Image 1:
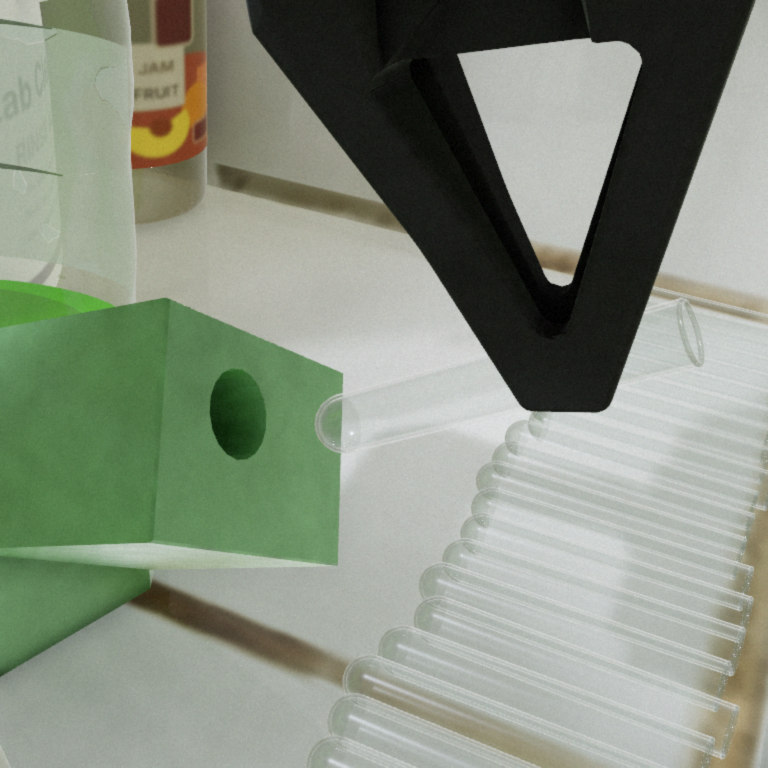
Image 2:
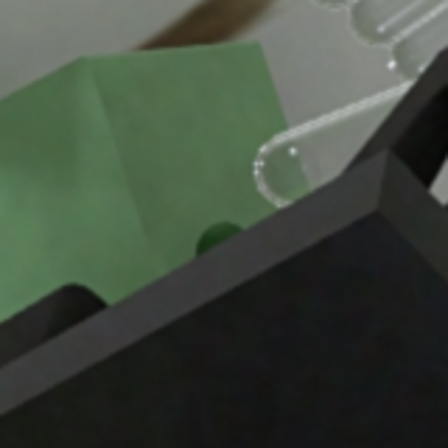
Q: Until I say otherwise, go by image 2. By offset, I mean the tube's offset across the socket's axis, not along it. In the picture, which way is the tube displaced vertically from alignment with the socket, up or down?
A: Up
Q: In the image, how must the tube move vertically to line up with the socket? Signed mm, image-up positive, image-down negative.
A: -11.7 mm
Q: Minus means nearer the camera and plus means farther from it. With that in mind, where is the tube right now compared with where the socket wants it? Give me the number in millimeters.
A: +2.8 mm
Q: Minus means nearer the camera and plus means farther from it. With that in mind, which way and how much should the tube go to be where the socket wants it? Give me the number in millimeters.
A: -2.8 mm
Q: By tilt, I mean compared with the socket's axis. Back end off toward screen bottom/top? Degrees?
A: Toward screen bottom, 2°
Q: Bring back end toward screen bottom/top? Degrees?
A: Toward screen top, 2°
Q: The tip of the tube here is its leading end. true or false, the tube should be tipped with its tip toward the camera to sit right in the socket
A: true
